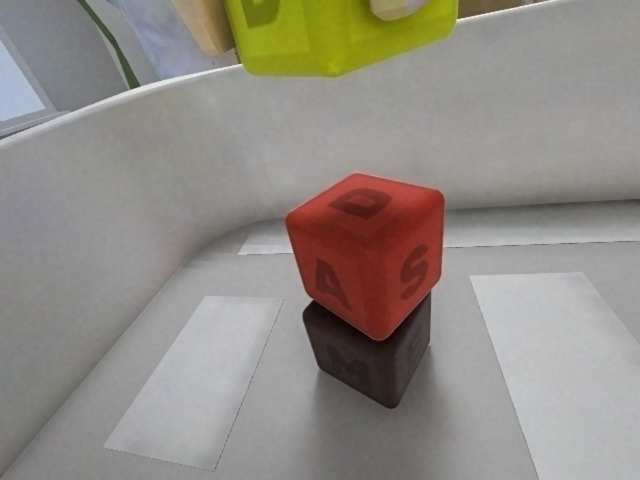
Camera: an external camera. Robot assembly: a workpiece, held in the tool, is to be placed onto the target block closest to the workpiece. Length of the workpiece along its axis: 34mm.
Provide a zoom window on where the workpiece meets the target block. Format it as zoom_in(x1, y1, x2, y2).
zoom_in(110, 0, 490, 380)
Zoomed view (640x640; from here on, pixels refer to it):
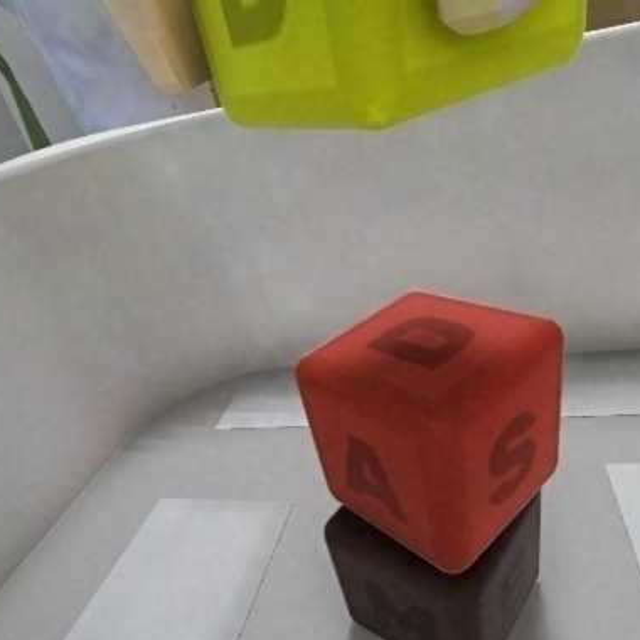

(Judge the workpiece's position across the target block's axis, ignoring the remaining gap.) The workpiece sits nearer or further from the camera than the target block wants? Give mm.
Further, 1.0 mm.

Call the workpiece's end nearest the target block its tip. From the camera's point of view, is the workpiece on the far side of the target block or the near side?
The far side

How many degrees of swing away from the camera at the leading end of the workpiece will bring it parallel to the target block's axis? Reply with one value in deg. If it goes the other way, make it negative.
-1

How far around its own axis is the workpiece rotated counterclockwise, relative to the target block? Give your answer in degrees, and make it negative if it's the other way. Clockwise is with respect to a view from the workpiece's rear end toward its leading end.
-6

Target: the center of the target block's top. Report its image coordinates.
(422,338)

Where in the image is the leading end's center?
(393,101)

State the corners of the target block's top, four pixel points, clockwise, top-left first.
(289,359), (413,284), (564,316), (437,421)

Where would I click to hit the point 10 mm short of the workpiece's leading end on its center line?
(382,5)

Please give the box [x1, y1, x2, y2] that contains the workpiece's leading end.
[228, 63, 586, 138]

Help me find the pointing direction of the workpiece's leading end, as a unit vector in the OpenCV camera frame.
[0.18, 0.79, 0.59]

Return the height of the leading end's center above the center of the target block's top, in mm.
34.5

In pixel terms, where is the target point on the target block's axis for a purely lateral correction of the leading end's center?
(392,102)
